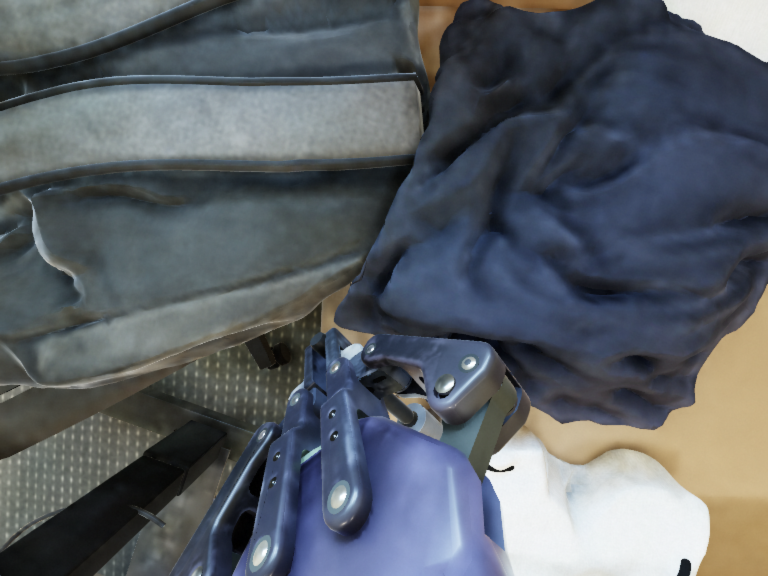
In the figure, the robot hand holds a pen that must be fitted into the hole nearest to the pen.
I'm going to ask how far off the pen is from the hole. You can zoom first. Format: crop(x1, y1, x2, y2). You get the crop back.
crop(350, 360, 450, 460)
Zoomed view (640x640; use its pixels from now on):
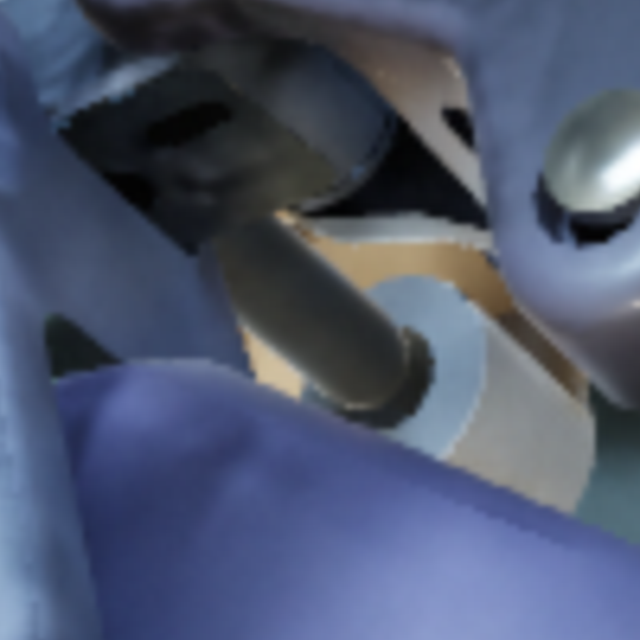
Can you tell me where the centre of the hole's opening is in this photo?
[389, 377]
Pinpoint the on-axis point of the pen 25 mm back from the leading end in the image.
[244, 257]
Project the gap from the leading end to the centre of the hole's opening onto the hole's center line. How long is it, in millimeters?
5.4 mm
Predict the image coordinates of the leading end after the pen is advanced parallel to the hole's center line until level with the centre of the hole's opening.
[401, 392]
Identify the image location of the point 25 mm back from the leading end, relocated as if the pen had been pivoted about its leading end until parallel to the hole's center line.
[243, 253]
